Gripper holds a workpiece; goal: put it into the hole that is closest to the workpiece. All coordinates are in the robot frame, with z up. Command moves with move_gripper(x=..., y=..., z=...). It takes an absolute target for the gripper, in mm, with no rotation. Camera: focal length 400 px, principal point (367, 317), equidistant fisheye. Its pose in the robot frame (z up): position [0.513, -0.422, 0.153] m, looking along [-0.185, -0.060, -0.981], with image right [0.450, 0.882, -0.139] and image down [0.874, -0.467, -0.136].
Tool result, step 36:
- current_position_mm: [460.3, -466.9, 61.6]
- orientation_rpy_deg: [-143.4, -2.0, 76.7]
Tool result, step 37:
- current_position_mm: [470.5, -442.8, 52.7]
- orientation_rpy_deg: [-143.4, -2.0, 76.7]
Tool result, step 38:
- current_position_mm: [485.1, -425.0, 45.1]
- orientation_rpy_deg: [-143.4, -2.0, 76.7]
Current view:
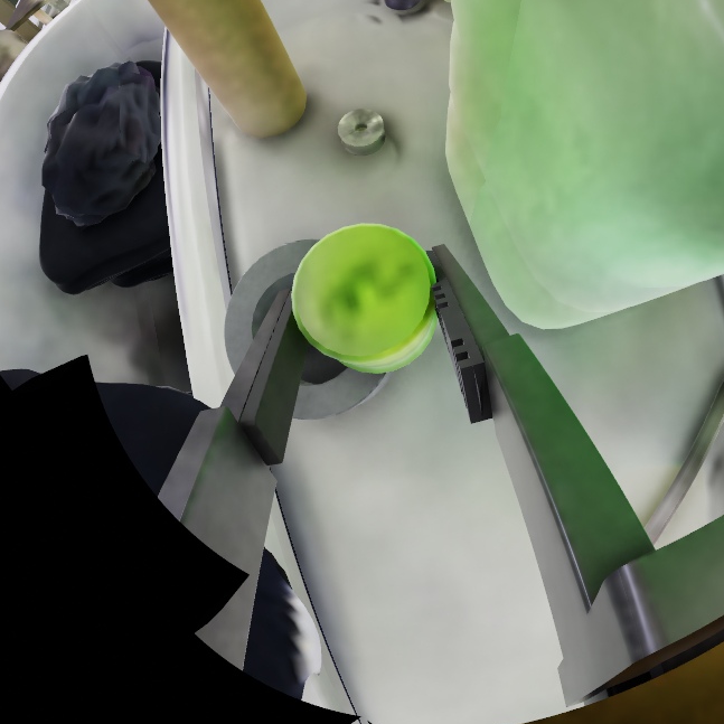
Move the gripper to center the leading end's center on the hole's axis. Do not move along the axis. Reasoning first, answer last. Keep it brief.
Now at [485.1, -425.0, 45.1]
Move by [-7.3, -22.5, 0.0]
x: 485.1 - 7.3 = 477.8
y: -425.0 - 22.5 = -447.5
z: 45.1 + 0.0 = 45.1
Answer: move_gripper(x=477.8, y=-447.5, z=45.1)
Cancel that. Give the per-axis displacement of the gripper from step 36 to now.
[24.8, 41.9, -16.5]
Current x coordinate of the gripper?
485.1 mm
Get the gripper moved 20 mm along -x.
move_gripper(x=465.1, y=-425.0, z=45.1)
